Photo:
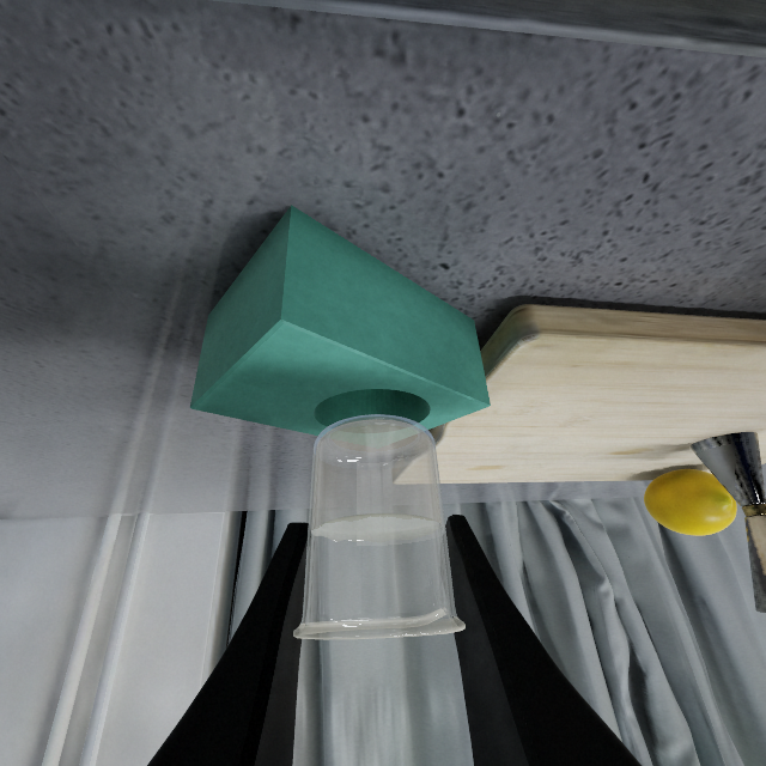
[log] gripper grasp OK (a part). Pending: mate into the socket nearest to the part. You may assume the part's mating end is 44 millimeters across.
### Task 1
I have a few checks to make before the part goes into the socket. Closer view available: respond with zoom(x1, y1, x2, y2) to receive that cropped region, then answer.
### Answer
zoom(200, 280, 630, 710)
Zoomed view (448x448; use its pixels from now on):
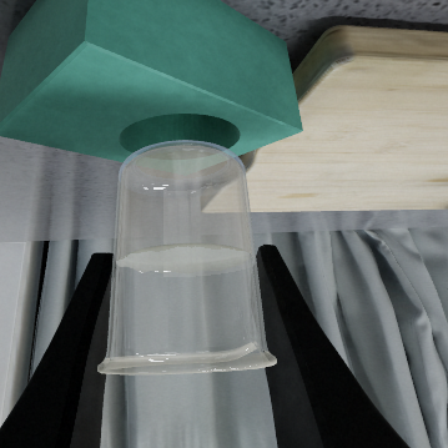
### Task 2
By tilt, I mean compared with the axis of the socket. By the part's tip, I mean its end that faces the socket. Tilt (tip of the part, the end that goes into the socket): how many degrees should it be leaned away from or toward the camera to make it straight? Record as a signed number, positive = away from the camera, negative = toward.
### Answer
-5°
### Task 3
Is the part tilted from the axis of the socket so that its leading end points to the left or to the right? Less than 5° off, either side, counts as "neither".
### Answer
neither
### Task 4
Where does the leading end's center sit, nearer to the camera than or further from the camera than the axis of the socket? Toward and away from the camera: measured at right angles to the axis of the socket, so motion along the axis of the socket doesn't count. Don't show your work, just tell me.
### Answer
nearer
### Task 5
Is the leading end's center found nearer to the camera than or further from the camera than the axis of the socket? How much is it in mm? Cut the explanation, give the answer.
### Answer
5 mm nearer
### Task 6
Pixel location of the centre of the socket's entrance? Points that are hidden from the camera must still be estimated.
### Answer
(179, 139)
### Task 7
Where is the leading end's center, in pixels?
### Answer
(181, 162)
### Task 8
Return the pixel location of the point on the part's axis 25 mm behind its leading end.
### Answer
(183, 234)
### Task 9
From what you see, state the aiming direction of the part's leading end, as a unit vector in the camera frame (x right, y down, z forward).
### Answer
[-0.04, -0.85, 0.52]
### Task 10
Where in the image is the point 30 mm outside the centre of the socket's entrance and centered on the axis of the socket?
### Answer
(183, 221)
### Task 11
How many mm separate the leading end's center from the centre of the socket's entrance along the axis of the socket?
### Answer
11 mm
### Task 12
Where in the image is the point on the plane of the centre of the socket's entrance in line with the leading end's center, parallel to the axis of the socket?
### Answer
(180, 134)
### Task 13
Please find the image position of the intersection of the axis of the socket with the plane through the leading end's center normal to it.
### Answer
(180, 166)
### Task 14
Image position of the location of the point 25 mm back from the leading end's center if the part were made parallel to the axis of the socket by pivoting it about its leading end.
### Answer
(184, 235)
